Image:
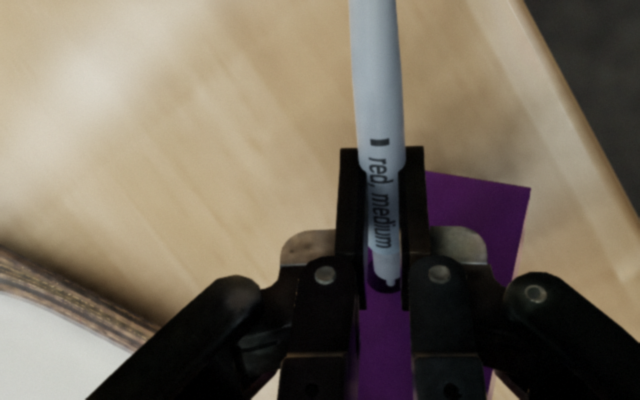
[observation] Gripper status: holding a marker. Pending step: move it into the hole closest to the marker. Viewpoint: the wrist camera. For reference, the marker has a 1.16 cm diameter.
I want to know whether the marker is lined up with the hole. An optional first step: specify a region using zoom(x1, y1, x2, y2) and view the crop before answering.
zoom(310, 200, 470, 360)
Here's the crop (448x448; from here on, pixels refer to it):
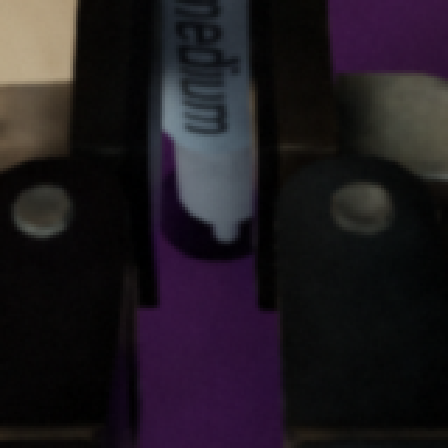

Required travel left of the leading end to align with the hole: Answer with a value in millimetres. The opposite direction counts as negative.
0.4

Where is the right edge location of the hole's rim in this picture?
(283, 198)

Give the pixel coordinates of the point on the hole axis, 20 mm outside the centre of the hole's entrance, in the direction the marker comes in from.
(205, 100)

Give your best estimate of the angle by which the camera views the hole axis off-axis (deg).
32

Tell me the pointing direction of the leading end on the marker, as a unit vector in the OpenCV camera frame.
[0.11, 0.66, 0.75]

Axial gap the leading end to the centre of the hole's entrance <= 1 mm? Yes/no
yes

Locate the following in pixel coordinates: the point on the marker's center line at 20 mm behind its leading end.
(219, 122)

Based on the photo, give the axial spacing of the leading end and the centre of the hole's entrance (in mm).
0.2

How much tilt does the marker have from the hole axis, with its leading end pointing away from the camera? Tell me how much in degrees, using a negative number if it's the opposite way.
-3

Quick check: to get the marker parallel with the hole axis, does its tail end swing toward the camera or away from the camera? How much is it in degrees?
3° toward

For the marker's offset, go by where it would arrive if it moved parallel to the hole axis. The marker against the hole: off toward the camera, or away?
toward the camera

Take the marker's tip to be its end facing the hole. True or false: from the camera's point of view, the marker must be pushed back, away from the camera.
True

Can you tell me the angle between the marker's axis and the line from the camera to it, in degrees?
34

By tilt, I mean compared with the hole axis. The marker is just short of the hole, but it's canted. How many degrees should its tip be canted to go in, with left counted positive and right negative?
-2°

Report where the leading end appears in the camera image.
(226, 237)

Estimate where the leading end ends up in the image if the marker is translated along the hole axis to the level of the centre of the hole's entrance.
(226, 238)

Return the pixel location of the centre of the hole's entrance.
(219, 205)
